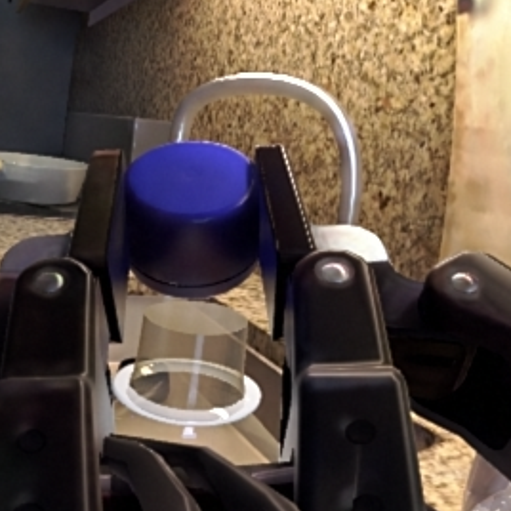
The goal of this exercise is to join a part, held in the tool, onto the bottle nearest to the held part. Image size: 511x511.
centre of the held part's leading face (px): [193, 252]
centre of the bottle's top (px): [195, 316]
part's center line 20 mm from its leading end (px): [191, 181]
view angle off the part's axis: 46°
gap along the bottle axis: 14.4 mm
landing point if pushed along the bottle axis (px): [186, 312]
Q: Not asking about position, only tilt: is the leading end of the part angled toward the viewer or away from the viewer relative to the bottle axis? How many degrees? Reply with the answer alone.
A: away, 32°
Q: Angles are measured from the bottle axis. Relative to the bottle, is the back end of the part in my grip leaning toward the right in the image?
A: No
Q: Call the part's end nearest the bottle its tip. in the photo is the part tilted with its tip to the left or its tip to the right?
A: right
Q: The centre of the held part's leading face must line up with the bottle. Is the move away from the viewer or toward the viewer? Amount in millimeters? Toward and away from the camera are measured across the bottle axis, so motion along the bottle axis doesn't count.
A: toward, 1.7 mm
